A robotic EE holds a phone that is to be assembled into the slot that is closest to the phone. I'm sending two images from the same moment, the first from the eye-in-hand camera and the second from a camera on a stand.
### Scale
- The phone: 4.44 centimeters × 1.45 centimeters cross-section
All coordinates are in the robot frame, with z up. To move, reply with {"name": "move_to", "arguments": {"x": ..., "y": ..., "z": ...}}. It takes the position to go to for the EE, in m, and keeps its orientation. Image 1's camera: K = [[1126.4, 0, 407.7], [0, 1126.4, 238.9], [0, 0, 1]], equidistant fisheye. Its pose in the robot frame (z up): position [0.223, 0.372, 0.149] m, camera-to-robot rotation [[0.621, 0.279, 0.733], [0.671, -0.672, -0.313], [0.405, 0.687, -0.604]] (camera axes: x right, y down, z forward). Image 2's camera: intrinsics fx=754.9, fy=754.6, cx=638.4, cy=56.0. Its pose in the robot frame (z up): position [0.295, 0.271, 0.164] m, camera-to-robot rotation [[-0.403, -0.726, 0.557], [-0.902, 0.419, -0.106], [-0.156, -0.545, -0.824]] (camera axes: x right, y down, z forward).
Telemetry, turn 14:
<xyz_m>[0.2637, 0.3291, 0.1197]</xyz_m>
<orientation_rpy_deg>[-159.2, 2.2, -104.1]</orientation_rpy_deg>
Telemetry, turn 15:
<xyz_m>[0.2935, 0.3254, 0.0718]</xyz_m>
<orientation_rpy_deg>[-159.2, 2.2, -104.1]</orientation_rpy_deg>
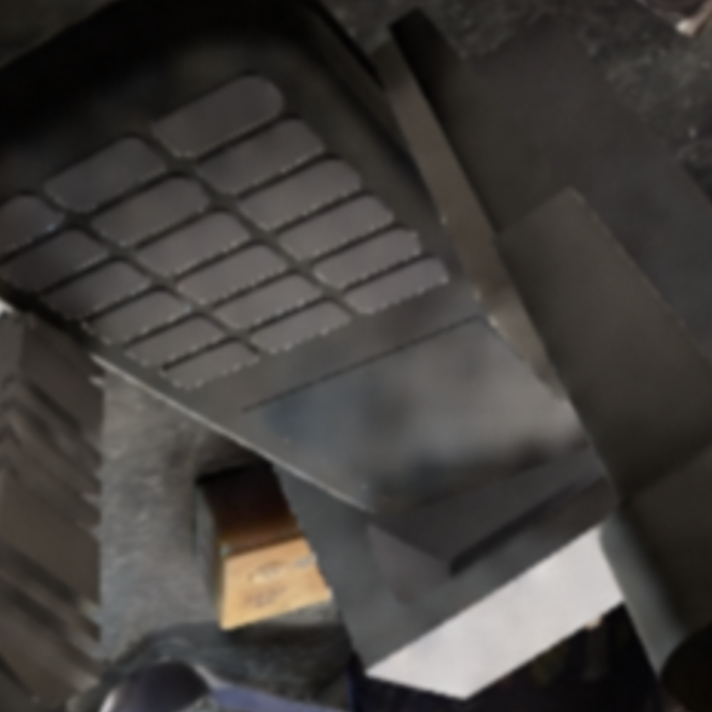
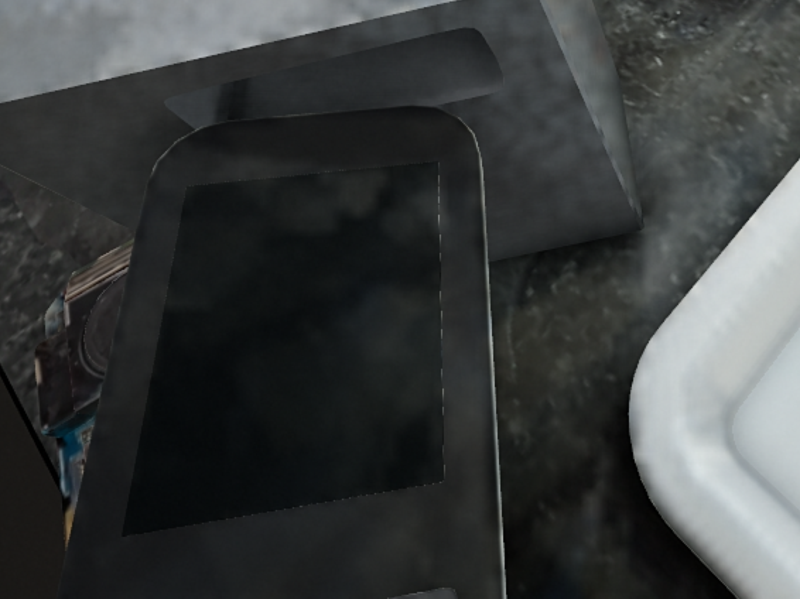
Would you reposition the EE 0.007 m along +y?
{"name": "move_to", "arguments": {"x": 0.2935, "y": 0.3324, "z": 0.0718}}
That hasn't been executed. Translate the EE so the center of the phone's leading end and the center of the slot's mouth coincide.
{"name": "move_to", "arguments": {"x": 0.2950, "y": 0.3208, "z": 0.0776}}
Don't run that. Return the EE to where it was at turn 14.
{"name": "move_to", "arguments": {"x": 0.2637, "y": 0.3291, "z": 0.1197}}
